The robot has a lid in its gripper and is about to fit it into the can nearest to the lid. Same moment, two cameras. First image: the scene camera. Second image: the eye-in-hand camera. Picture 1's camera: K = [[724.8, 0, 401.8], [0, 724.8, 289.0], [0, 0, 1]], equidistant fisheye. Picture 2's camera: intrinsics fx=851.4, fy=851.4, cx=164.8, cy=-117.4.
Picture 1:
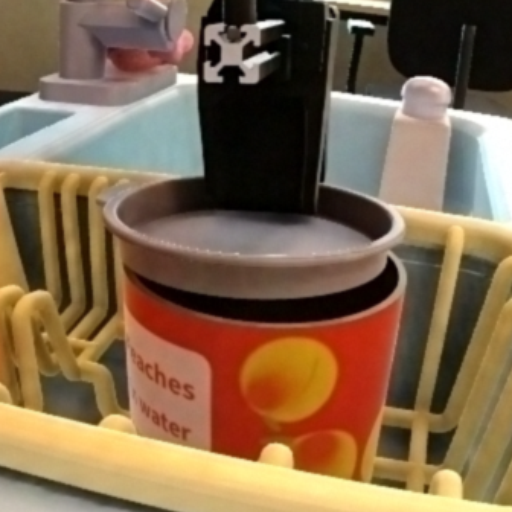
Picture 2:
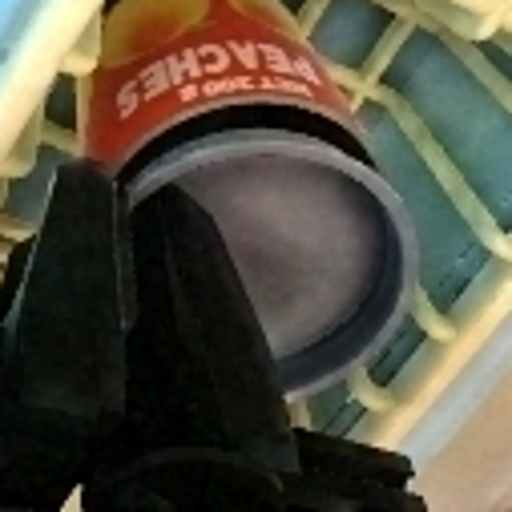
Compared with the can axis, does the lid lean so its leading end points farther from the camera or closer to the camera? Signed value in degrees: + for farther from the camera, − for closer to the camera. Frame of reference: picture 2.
1

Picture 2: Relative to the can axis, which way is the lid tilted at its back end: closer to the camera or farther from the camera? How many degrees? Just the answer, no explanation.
closer, 1°

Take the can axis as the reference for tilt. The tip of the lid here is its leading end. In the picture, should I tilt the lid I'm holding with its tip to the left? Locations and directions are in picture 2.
Yes

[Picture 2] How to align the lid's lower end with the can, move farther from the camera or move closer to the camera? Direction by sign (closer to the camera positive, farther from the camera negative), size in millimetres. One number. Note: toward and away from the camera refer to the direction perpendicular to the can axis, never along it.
2.9

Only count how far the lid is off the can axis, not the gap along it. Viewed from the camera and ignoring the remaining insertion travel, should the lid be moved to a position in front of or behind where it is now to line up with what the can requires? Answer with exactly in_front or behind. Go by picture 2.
in_front

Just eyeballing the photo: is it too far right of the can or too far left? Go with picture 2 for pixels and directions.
It's too far left.
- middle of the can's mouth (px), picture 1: (265, 260)
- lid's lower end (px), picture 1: (252, 247)
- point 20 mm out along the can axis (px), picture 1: (272, 173)
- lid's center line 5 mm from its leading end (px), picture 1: (253, 225)
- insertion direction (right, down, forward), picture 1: [-0.14, 0.90, 0.41]
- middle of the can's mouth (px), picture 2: (241, 228)
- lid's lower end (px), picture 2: (244, 252)
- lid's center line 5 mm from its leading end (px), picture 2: (248, 271)
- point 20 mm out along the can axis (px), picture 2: (267, 308)
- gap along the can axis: 3.2 mm
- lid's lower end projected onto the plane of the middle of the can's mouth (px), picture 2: (240, 240)
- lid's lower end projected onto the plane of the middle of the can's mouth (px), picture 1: (251, 260)
